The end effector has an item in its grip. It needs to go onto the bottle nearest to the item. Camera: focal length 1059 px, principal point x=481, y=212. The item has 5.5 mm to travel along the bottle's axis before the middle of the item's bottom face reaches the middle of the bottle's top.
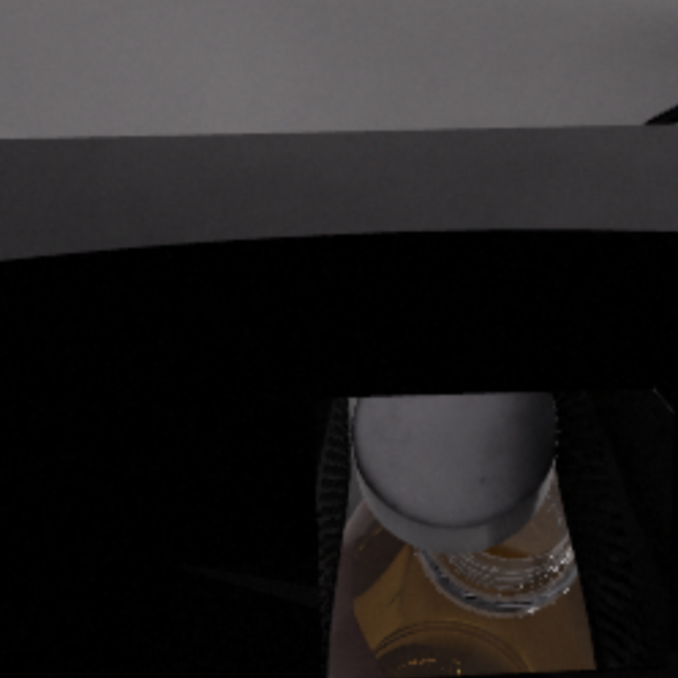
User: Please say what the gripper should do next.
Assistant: Swing the item's tail end 4 deg right and 2 deg farther from the camera, pivoting on its bottom. Move the item 9.5 mm right. Then guide it straight on.

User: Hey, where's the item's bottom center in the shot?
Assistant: x=455, y=456

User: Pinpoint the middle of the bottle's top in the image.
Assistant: x=510, y=489

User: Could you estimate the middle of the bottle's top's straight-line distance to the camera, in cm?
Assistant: 17.2 cm

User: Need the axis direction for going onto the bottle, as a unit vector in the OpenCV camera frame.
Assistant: [-0.09, 0.60, 0.80]

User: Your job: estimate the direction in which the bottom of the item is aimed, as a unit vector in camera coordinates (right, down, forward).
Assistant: [-0.02, 0.57, 0.82]

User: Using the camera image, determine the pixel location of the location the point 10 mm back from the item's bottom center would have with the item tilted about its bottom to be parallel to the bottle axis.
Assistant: x=459, y=428

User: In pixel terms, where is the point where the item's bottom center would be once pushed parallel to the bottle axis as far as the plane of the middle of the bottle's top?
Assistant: x=452, y=470
